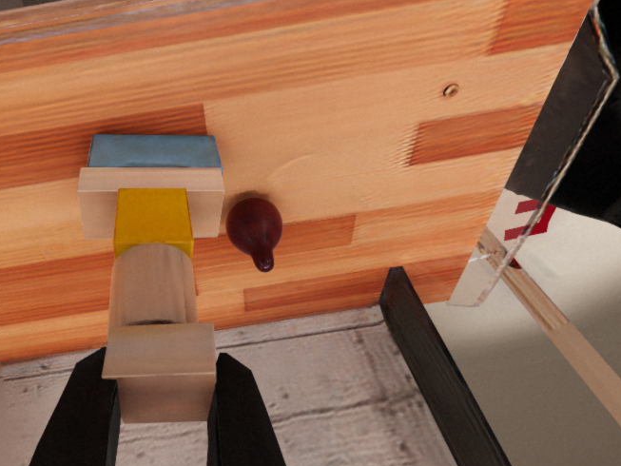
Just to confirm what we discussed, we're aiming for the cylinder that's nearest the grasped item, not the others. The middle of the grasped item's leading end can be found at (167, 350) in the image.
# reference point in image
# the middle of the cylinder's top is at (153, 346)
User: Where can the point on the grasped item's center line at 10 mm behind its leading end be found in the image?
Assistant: (166, 384)
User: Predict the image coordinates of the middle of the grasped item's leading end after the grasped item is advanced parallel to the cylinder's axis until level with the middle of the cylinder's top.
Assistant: (167, 343)
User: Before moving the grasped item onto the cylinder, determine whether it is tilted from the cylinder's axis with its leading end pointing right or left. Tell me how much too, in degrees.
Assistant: right, 5°
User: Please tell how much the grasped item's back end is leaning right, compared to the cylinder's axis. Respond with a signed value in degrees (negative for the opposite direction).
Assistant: -5
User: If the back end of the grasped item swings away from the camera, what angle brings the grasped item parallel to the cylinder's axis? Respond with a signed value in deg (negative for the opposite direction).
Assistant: 0
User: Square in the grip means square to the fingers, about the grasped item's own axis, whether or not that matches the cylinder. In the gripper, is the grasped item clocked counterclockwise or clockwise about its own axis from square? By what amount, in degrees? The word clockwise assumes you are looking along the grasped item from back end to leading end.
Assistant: counterclockwise, 9°
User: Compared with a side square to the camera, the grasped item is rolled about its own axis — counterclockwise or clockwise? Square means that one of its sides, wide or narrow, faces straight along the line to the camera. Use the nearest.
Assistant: counterclockwise
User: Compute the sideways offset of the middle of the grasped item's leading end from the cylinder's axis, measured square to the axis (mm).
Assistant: 4.5 mm
